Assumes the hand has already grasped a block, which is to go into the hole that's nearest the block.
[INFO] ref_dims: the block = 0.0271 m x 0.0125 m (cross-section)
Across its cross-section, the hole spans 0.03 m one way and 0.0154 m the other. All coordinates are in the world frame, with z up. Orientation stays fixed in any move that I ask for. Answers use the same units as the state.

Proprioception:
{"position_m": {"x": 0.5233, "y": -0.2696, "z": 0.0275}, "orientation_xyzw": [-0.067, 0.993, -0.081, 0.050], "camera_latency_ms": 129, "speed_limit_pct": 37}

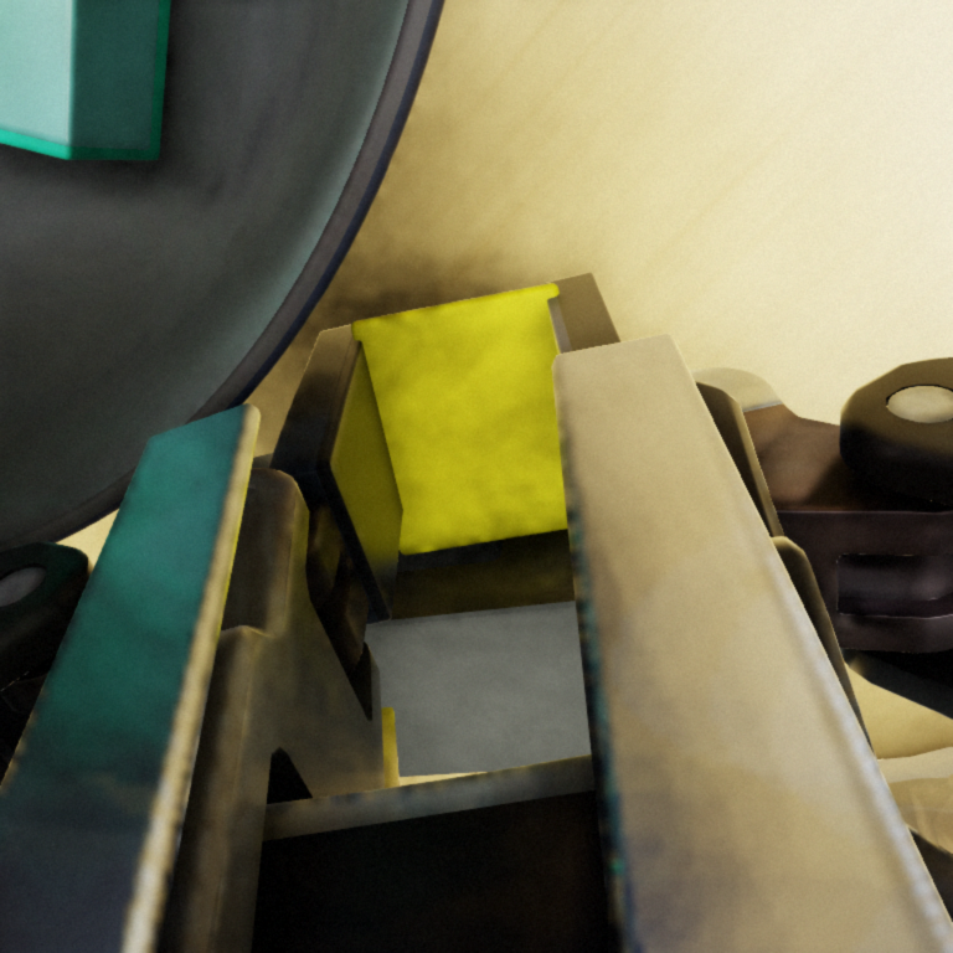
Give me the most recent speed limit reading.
37%
